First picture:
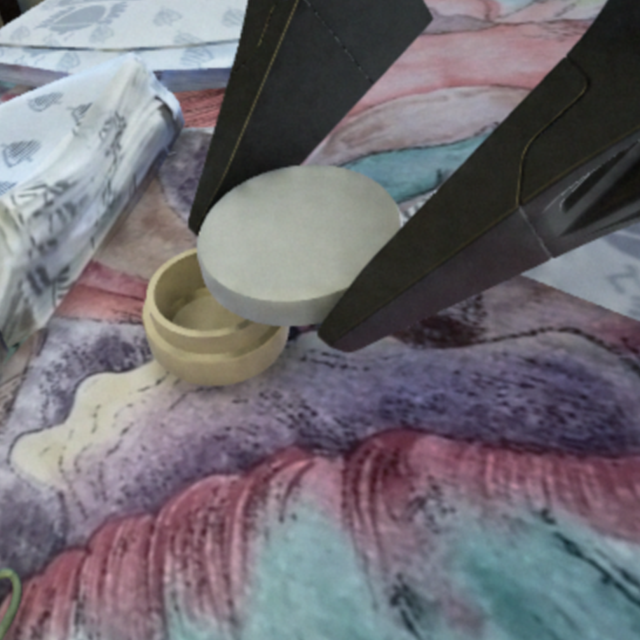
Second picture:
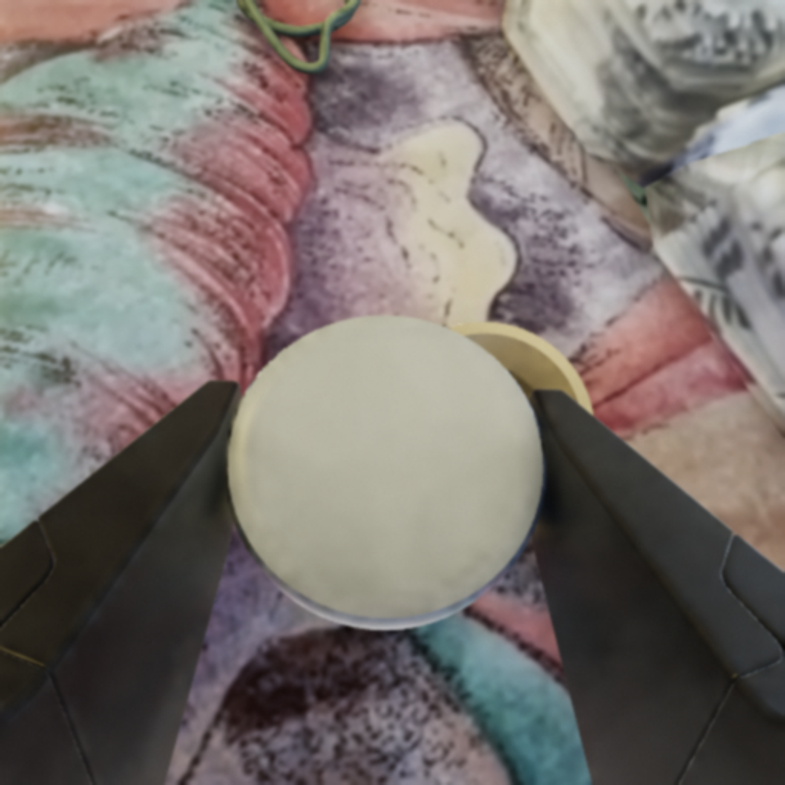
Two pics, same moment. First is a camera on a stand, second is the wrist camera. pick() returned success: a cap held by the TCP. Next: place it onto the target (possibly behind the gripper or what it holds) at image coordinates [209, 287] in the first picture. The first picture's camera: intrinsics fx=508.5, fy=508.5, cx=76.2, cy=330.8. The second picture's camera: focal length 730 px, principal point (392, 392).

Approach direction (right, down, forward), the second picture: [-0.07, 0.27, 0.96]
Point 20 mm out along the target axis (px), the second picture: (521, 386)
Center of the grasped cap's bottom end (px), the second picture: (384, 472)
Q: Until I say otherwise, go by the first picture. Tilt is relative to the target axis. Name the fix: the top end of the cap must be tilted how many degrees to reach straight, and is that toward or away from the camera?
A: 6 degrees away from the camera
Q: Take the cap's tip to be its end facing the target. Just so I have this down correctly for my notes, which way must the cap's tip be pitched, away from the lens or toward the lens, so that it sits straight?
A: Toward
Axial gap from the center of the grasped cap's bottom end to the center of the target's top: 16.2 mm
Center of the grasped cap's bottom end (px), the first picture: (293, 253)
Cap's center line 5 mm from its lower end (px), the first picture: (292, 237)
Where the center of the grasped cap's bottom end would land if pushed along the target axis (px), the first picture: (292, 303)
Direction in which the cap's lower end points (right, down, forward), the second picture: [-0.04, 0.38, 0.92]
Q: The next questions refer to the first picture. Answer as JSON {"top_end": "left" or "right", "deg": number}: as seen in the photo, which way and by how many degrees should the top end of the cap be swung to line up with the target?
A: {"top_end": "right", "deg": 4}
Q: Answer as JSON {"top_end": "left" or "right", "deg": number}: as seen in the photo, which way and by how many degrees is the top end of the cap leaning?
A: {"top_end": "left", "deg": 4}
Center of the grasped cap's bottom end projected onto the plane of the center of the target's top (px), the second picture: (377, 490)
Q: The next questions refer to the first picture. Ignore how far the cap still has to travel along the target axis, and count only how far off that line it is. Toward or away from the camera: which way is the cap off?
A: Toward the camera
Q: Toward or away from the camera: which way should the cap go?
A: Away from the camera
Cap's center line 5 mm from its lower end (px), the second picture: (385, 461)
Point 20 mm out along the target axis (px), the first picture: (201, 228)
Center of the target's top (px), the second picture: (490, 421)
